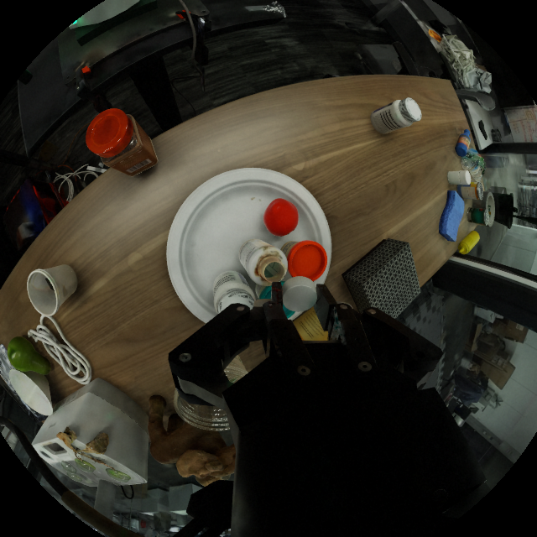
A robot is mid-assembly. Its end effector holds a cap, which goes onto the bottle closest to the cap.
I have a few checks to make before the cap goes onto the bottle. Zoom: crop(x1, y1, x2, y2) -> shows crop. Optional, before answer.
crop(250, 230, 350, 330)
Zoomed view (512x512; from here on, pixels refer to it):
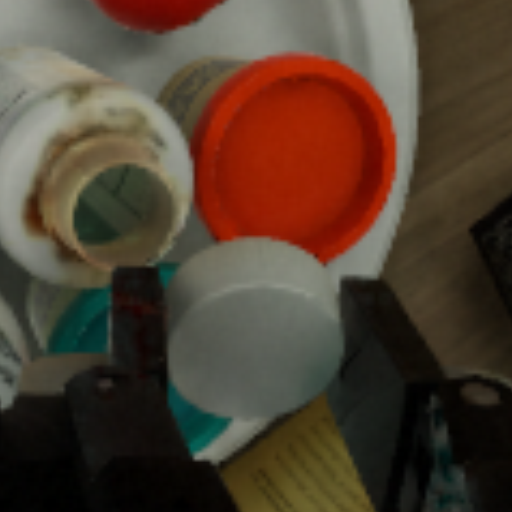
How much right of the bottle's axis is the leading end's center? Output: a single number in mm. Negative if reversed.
9.0
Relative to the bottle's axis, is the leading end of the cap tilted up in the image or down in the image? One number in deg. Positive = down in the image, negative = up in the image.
-18
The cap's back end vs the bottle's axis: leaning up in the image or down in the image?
Down
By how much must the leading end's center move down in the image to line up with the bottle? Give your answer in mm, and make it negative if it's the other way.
-5.4
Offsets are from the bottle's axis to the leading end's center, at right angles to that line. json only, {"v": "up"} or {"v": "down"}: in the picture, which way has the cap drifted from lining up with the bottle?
{"v": "down"}
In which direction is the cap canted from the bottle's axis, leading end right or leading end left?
Right
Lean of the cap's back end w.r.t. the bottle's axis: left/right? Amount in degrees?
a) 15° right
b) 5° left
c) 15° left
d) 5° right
c
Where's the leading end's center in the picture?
(248, 308)
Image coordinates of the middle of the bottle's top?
(124, 216)
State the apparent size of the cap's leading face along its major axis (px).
177
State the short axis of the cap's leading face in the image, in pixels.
137
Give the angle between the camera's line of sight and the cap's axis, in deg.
39
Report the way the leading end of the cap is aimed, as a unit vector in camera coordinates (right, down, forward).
[0.02, -0.54, 0.84]
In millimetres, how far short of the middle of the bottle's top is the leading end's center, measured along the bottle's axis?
37.1 mm
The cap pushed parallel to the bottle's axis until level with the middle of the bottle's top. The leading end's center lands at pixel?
(171, 241)
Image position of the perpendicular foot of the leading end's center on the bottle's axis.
(193, 280)
